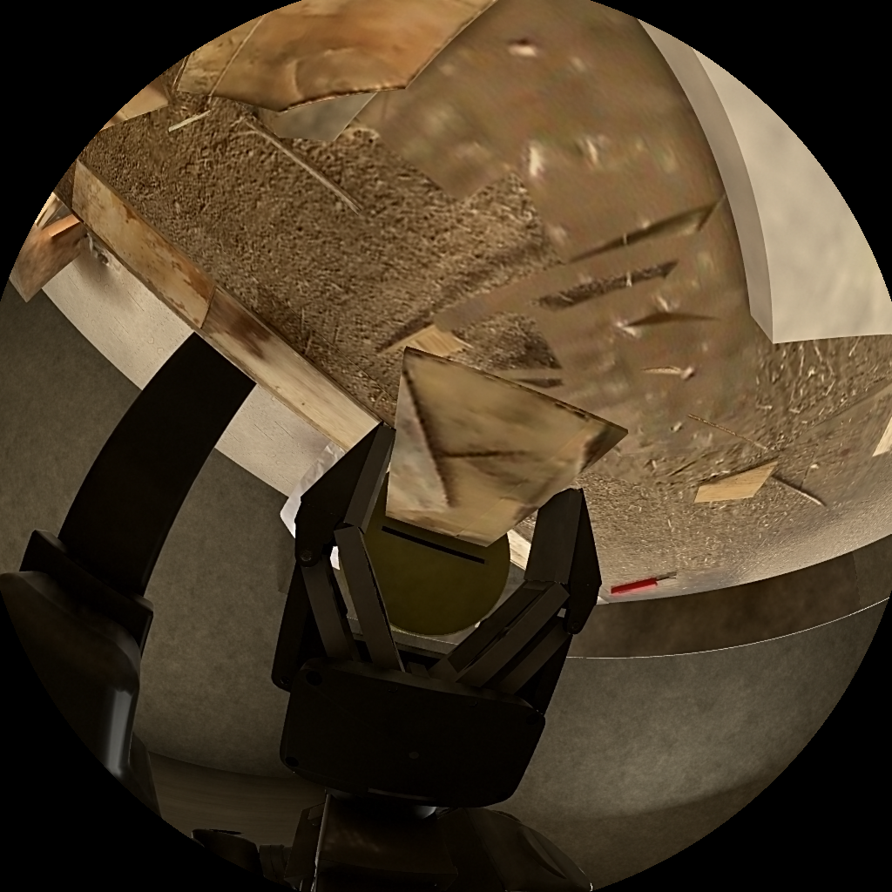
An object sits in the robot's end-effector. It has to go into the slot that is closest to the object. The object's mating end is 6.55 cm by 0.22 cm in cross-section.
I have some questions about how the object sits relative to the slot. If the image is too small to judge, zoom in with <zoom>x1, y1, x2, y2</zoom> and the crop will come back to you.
<zoom>260, 300, 660, 700</zoom>
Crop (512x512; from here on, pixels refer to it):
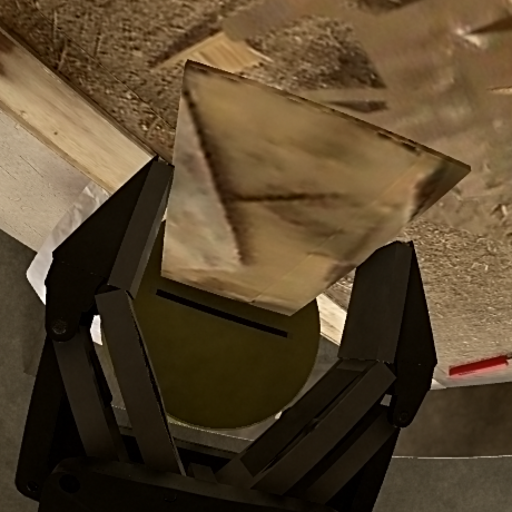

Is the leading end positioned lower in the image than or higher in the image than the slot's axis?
higher

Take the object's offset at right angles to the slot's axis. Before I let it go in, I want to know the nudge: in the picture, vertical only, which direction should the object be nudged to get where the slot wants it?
Down

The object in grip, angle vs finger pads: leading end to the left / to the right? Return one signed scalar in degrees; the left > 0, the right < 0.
1

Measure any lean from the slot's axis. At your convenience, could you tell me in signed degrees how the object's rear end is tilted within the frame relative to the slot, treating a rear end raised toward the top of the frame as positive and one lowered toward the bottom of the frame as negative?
+11°

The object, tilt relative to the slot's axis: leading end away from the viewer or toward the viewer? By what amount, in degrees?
away, 2 deg

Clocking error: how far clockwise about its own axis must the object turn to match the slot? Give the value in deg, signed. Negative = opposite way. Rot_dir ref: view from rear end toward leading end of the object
-2

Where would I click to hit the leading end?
x=227, y=295

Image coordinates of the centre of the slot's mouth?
x=225, y=315

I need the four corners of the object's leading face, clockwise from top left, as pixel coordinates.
x=162, y=272, x=290, y=311, x=290, y=316, x=160, y=276

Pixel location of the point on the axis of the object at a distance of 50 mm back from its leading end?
x=265, y=239

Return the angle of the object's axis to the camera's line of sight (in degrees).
28 deg

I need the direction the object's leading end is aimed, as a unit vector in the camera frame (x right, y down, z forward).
[-0.28, 0.60, 0.75]

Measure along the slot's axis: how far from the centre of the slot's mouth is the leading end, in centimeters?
0.8 cm

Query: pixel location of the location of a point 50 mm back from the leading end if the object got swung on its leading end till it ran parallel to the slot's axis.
x=284, y=261

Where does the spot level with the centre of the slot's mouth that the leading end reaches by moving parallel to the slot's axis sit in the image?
x=220, y=299

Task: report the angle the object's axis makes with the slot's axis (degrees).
11 deg

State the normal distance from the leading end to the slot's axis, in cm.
0.8 cm
